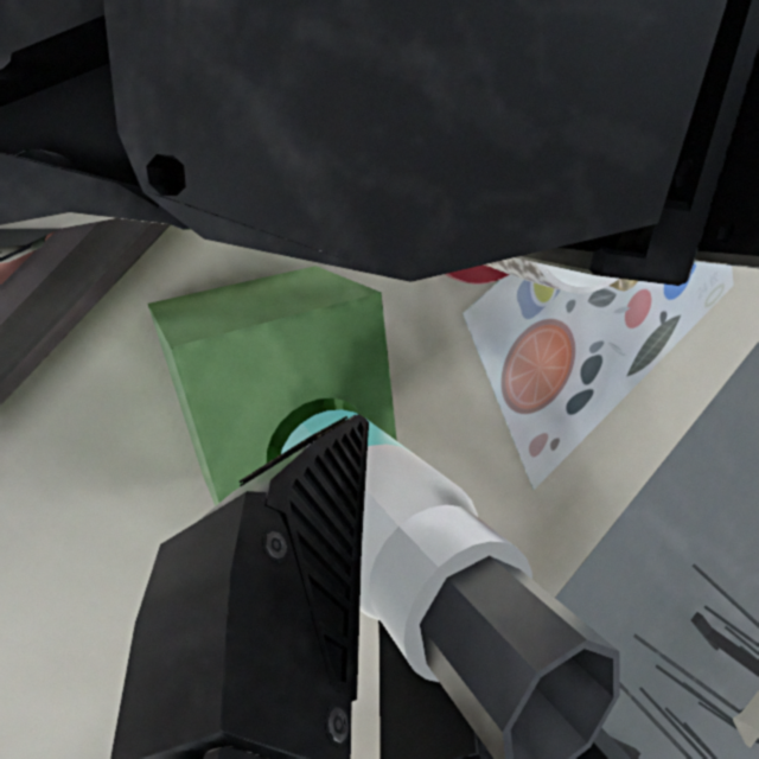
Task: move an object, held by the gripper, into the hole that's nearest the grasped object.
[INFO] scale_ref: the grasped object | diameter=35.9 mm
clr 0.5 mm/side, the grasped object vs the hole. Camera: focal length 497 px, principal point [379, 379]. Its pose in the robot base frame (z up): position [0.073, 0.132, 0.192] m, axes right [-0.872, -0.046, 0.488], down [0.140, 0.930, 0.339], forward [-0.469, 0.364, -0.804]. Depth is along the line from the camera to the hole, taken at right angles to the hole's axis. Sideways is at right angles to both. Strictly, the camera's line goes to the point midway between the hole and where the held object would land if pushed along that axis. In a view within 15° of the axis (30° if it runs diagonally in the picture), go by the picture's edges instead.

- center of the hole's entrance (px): [320, 449]
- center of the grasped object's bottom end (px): [330, 460]
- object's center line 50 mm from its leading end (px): [402, 537]
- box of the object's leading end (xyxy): [278, 409, 377, 509]
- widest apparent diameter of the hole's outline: 112 px
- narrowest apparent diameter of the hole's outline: 88 px
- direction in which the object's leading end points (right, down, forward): [-0.44, -0.23, 0.87]
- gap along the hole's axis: 0.0055 m
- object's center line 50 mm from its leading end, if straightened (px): [411, 554]

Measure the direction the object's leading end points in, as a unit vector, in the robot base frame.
[-0.06, 0.12, -0.99]

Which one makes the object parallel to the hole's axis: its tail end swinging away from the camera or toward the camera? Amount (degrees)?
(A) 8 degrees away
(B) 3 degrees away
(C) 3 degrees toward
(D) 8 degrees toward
A

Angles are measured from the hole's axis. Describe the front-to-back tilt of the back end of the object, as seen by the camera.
Leaning toward the camera

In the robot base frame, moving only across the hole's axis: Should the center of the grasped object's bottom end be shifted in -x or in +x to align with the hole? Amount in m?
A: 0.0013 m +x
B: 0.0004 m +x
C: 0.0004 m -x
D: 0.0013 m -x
A

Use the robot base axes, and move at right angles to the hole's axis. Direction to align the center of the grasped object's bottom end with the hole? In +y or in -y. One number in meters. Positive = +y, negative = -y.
-0.0017

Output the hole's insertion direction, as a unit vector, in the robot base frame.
[0.00, 0.00, -1.00]

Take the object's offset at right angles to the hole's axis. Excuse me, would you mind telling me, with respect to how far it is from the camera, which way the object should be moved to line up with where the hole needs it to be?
Nearer the camera
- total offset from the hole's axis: 0.0022 m
